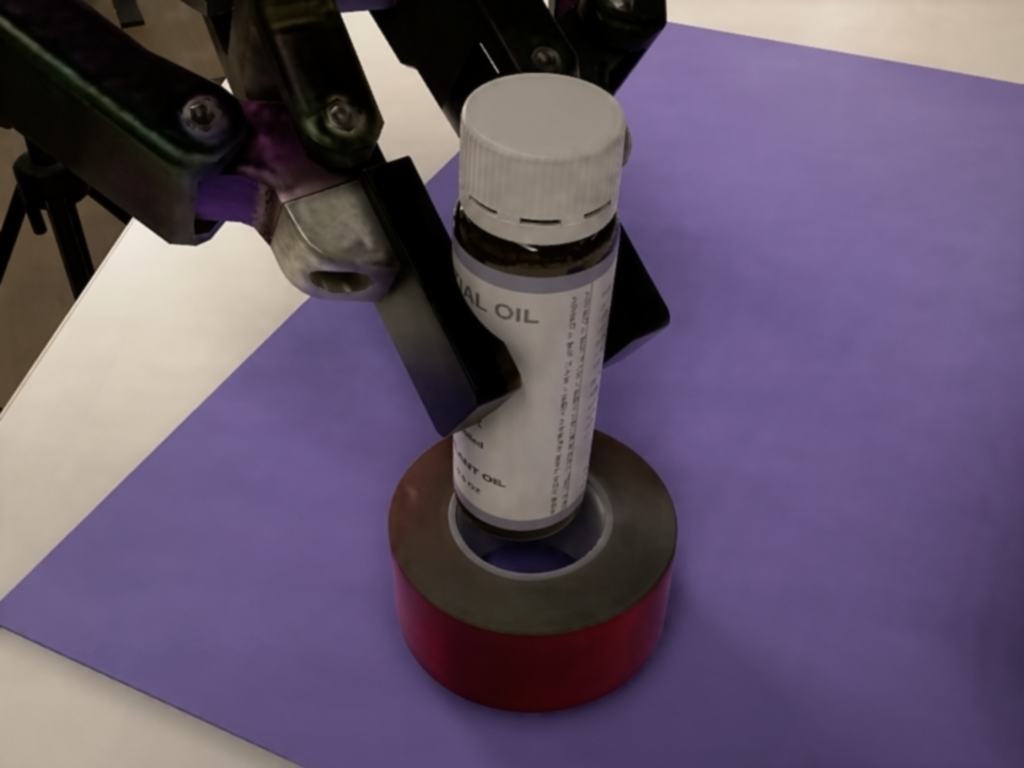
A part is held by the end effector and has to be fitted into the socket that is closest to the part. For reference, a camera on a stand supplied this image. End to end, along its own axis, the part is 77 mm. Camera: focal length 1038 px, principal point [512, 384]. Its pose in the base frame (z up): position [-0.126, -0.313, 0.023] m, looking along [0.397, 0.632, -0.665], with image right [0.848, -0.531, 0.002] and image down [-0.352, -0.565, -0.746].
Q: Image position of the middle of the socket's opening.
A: [529, 512]

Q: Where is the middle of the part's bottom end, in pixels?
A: [518, 491]

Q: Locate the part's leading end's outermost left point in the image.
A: [454, 489]

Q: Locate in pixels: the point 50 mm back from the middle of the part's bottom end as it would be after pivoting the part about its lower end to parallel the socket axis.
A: [521, 262]

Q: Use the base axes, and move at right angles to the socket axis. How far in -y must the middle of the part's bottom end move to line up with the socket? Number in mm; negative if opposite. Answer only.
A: 3

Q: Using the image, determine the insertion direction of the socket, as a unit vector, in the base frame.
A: [0.00, 0.00, -1.00]

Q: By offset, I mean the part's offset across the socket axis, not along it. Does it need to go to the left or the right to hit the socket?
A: right

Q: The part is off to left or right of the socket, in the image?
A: Left

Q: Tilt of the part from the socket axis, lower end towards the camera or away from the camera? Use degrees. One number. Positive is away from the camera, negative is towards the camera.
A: 3

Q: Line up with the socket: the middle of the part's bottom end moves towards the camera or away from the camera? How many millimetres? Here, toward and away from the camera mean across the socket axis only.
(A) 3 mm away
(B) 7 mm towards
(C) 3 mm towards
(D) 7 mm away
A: C

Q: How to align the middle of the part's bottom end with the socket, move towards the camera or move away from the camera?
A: Towards

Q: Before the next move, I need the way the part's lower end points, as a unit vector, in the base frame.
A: [0.00, 0.07, -1.00]

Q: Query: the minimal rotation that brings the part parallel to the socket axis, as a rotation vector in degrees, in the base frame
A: [-4, 0, 0]
